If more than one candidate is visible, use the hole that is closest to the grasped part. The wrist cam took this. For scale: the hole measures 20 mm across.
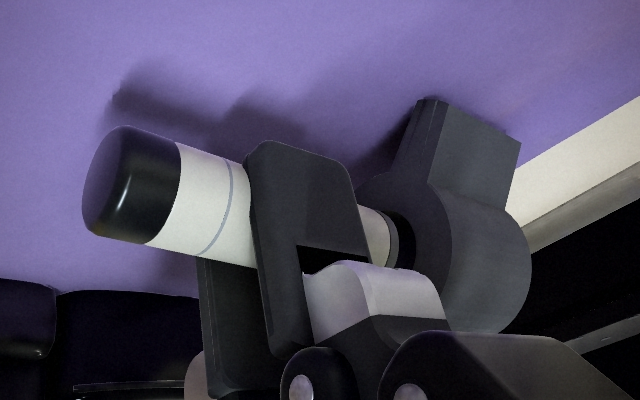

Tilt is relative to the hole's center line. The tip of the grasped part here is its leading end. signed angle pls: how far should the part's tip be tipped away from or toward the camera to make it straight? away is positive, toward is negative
+3°
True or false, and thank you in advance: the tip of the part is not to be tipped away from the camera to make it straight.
False
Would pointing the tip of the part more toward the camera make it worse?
Yes
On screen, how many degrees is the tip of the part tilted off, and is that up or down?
3°, down
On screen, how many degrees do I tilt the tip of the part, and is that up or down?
3°, up
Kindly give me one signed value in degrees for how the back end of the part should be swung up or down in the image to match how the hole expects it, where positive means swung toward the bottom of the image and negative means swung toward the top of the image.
+3°
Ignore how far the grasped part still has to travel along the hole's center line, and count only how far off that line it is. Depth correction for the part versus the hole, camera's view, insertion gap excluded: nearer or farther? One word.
farther
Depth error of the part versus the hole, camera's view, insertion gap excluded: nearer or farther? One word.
nearer
